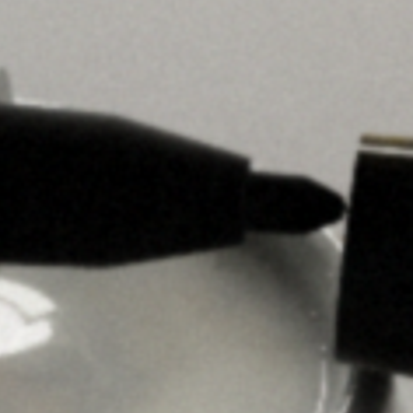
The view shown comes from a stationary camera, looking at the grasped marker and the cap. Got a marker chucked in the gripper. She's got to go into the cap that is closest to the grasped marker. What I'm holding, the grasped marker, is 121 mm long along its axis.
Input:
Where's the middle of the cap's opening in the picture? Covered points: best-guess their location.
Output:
(348, 248)
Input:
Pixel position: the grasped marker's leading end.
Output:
(347, 208)
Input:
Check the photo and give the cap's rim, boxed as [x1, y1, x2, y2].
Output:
[336, 149, 361, 347]
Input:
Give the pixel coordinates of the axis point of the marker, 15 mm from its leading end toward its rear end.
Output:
(123, 192)
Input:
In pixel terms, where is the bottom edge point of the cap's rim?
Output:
(337, 349)
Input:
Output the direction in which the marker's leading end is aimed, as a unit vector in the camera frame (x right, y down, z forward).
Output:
[0.99, 0.07, -0.10]
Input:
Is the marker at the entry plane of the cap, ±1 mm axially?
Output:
Yes
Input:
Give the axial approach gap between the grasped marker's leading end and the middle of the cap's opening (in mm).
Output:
0
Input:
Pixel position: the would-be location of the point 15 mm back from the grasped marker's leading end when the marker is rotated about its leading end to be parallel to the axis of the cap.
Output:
(124, 182)
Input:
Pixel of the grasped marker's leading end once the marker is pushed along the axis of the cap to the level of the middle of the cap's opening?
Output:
(352, 209)
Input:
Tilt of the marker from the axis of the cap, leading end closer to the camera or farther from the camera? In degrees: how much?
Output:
2° closer
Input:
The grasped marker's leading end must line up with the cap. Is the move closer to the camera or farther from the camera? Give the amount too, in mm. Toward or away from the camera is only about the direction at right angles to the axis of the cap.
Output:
Unclear from this view: somewhere between 13 mm closer and 8 mm farther. I'd look again from closer, or from another side.
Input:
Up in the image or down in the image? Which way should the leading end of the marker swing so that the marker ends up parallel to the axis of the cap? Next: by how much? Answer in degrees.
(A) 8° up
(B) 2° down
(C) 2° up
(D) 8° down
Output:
B
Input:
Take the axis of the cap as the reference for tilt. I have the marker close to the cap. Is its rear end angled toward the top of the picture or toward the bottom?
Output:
Bottom
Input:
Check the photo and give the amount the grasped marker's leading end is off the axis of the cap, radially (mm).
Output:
3
